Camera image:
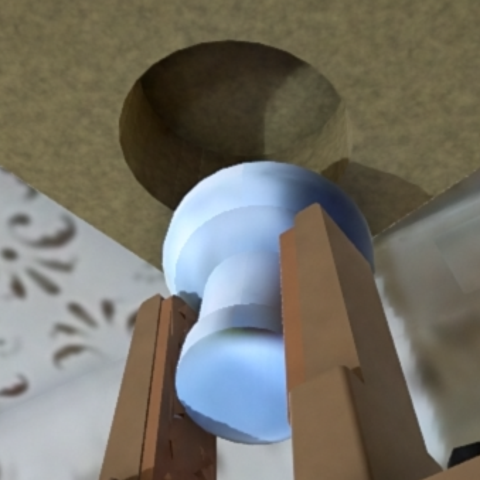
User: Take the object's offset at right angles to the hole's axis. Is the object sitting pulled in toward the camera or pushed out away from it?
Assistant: Pushed out away from the camera, 13.6 mm.
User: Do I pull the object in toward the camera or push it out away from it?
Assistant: Pull it in toward the camera, 13.6 mm.
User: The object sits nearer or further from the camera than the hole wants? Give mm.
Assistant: Further, 13.6 mm.
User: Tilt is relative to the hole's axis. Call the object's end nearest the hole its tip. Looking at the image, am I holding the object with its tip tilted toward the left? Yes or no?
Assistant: No
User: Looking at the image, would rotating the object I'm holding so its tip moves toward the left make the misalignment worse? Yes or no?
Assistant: No
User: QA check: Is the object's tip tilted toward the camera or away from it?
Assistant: The tip is tilted 14° away from the camera.
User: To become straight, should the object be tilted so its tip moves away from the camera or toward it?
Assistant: It should be tilted so its tip moves toward the camera.
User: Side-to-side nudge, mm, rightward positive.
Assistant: -6.9 mm
